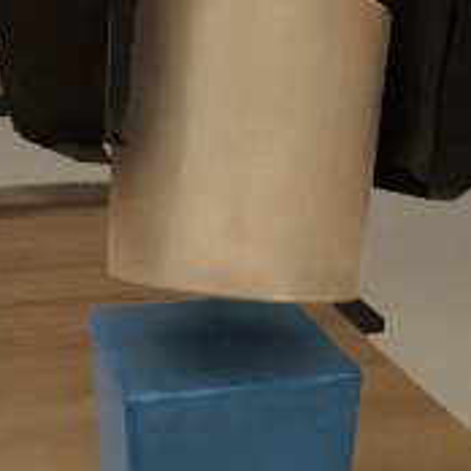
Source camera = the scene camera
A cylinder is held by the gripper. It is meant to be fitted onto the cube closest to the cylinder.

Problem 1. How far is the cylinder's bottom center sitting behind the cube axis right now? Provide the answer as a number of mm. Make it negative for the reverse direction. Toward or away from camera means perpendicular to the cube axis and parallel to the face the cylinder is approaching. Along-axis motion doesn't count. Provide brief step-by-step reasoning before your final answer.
Bottom at (233, 287), cube at (217, 337)
Gap along the axis ≈ 7.7 mm
Pushed straight on, it lands at (231, 348)
Its miss has a component of 10.8 px toward the viewer
Scale that way ≈ 3.19 px/mm
Offset = 10.8 / 3.19 = 3.4 mm
Answer: -3.4
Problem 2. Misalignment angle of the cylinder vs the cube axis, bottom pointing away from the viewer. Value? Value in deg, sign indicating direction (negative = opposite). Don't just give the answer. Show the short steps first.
If it were straight, the cylinder would be seen about 71° from end-on
It's seen about 85° from end-on
Its top leans 85 - 71 = 14° away from the viewer, so its bottom points toward the viewer
Answer: -14
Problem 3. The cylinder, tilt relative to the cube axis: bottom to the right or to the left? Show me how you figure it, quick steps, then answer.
Bottom at (233, 287)
20 mm back along its center line: (247, 99)
If it were straight, that would be at (238, 100)
The difference has a component of 10.2 px to the right
At about 9.34 px/mm, that's 10.2 / 9.34 = 1.1 mm
Its top leans asin(1.1 / 20) = 3° that way, so its bottom points to the left
Answer: Left
